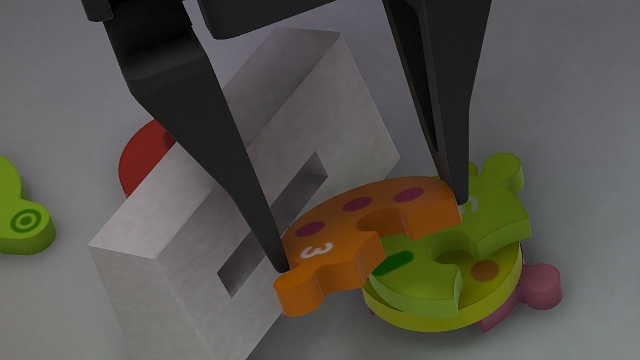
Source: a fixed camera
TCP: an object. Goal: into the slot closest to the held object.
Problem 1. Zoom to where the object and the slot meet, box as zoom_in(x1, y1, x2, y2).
zoom_in(140, 0, 500, 360)
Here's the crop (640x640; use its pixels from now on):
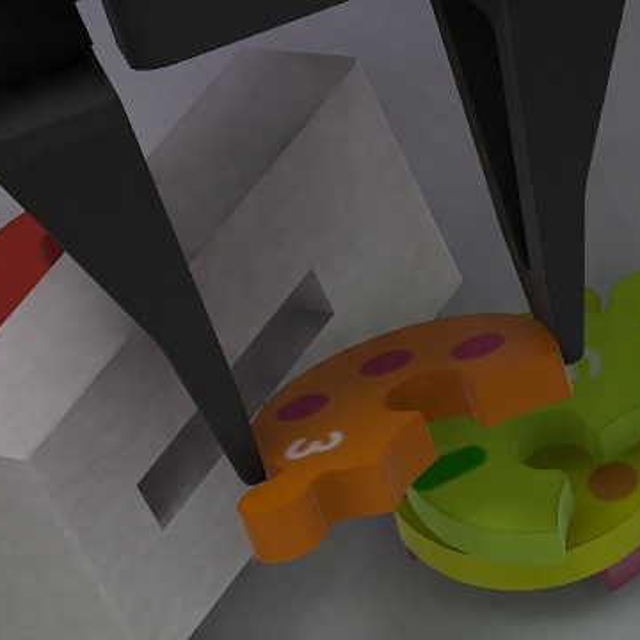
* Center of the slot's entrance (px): (238, 396)
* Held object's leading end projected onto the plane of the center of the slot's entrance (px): (239, 394)
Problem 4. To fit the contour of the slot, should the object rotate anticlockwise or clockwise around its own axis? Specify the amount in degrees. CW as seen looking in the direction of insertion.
Anticlockwise, 14 deg
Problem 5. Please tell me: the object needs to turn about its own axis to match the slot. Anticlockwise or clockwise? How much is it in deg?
Anticlockwise, 14 deg
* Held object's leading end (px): (297, 404)
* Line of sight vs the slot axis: 49 deg
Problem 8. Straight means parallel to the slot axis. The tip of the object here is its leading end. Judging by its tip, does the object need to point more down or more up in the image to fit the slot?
up
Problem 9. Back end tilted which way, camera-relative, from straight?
Toward the camera.
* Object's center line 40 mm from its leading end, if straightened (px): (499, 440)
